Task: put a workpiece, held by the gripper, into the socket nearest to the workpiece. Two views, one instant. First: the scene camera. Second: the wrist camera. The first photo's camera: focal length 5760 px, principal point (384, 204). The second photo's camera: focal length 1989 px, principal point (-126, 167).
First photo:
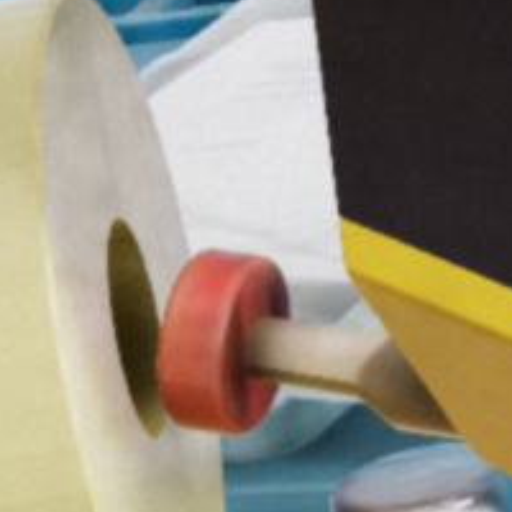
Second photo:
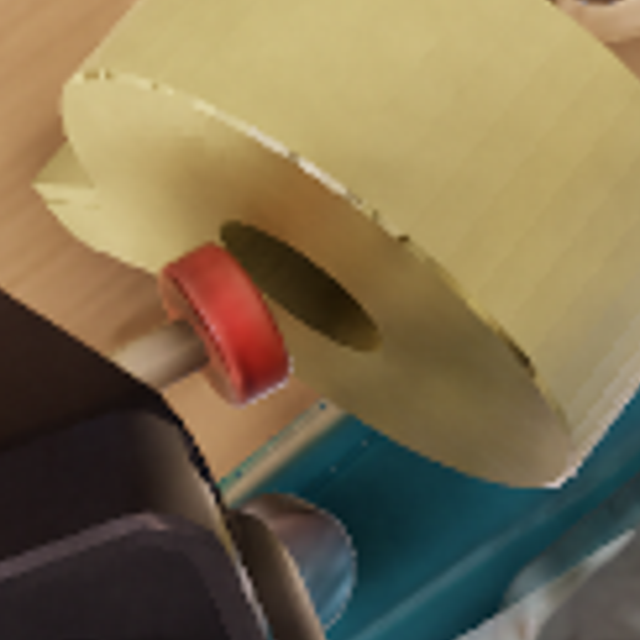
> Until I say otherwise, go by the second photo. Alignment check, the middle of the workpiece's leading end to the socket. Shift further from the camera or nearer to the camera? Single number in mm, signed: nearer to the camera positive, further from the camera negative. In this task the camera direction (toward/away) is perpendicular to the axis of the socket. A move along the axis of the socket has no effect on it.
0
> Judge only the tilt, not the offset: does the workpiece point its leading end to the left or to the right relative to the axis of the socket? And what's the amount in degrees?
Right, 22°
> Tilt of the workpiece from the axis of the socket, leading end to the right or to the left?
Right
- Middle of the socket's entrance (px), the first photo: (137, 328)
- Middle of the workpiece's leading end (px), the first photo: (191, 336)
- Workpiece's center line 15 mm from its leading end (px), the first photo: (345, 361)
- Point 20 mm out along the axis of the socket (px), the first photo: (352, 290)
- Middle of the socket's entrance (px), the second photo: (299, 287)
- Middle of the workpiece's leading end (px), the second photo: (251, 309)
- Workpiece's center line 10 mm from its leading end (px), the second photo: (165, 356)
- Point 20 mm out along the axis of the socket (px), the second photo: (177, 437)
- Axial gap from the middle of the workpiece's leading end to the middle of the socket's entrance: 5 mm
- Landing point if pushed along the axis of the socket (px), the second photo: (281, 272)
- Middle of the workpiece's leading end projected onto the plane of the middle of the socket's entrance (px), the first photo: (136, 346)
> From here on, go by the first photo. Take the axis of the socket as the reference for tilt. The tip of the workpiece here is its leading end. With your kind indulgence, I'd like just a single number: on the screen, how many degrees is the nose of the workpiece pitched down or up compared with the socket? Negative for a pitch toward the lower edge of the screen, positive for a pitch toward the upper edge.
+18°
